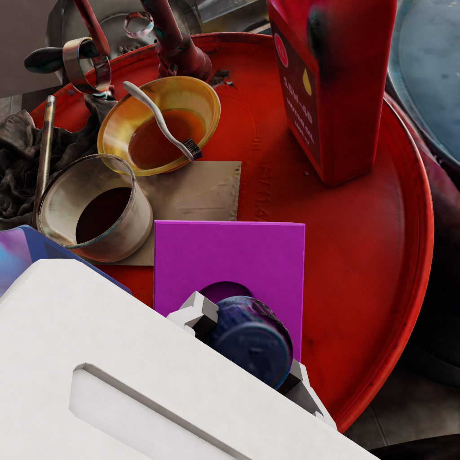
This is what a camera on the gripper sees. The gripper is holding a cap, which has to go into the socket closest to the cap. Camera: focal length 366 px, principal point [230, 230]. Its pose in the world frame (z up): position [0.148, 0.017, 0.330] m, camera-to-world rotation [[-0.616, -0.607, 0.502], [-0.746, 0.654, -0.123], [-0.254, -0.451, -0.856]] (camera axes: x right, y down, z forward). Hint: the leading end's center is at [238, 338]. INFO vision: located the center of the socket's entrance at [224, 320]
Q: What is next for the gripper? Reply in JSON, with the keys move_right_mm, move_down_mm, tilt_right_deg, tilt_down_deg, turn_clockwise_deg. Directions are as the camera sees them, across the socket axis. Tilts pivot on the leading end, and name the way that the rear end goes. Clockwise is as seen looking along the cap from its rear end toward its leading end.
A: {"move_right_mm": -0.3, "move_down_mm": 0.4, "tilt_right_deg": 0, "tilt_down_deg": -1, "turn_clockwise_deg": 0}
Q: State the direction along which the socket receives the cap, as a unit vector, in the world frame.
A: [0.65, 0.00, -0.76]
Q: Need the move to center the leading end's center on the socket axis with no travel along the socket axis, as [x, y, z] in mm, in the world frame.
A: [-0.1, 0.5, -0.1]
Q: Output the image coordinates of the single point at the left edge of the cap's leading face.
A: [194, 342]
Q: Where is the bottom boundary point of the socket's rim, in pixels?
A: [224, 358]
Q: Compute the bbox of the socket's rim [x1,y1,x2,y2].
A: [185, 281, 262, 358]
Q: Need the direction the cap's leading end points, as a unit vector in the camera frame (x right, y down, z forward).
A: [-0.21, -0.07, 0.97]
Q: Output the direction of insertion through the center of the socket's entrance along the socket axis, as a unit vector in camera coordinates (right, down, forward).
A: [-0.21, -0.05, 0.98]
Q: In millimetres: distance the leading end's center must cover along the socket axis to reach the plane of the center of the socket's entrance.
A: 36.9 mm
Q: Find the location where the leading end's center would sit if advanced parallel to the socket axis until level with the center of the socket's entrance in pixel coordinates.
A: [225, 319]
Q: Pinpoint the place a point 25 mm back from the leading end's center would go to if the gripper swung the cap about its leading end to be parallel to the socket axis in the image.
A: [249, 356]
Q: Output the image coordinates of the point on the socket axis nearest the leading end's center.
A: [237, 339]
